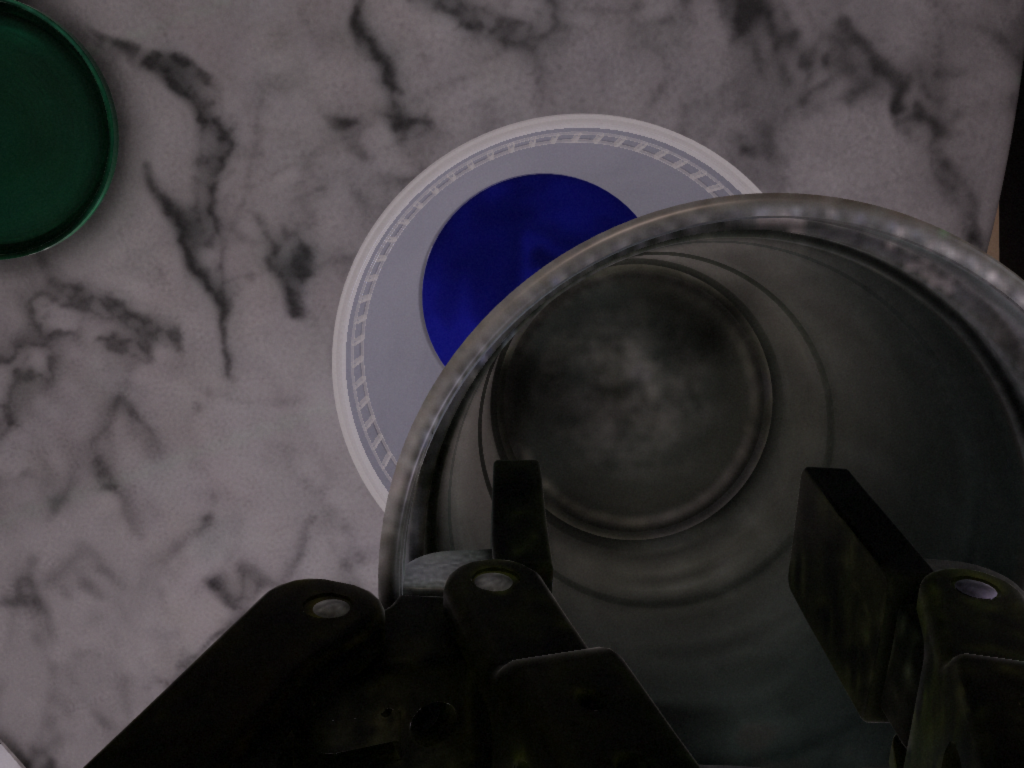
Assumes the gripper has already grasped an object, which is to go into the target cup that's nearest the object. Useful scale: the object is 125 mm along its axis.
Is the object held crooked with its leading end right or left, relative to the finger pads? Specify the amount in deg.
1° right
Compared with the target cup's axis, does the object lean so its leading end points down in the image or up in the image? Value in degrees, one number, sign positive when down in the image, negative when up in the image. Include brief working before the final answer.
Leading end at (633, 401)
50 mm back along its center line: (670, 454)
If it were straight, that would be at (674, 460)
The difference has a component of 5.8 px up in the image
At about 5.1 px/mm, that's 5.8 / 5.1 = 1.1 mm
Its tail end leans asin(1.1 / 50) = 1° that way, so its leading end points down in the image
Answer: 1
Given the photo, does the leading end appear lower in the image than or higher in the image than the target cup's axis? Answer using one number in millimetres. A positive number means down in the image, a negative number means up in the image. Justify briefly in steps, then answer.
Leading end at (633, 401), target cup at (581, 369)
Gap along the axis ≈ 1.2 mm
Pushed straight in, it lands at (633, 400)
Its miss has a component of 32.1 px down in the image
Scale that way ≈ 4.17 px/mm
Offset = 32.1 / 4.17 = 7.7 mm
Answer: 7.7
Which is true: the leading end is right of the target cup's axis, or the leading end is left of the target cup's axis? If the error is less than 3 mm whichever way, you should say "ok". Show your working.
Leading end at (633, 401), target cup at (581, 369)
Gap along the axis ≈ 1.2 mm
Pushed straight in, it lands at (633, 400)
Its miss has a component of 52.7 px right
Scale that way ≈ 4.24 px/mm
Offset = 52.7 / 4.24 = 12.4 mm
Answer: Right
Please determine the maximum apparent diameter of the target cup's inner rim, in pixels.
476
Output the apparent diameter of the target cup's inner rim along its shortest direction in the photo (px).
460
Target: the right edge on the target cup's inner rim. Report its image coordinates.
(816, 367)
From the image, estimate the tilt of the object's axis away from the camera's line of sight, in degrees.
14
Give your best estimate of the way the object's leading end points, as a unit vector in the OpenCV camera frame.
[-0.03, -0.18, 0.98]
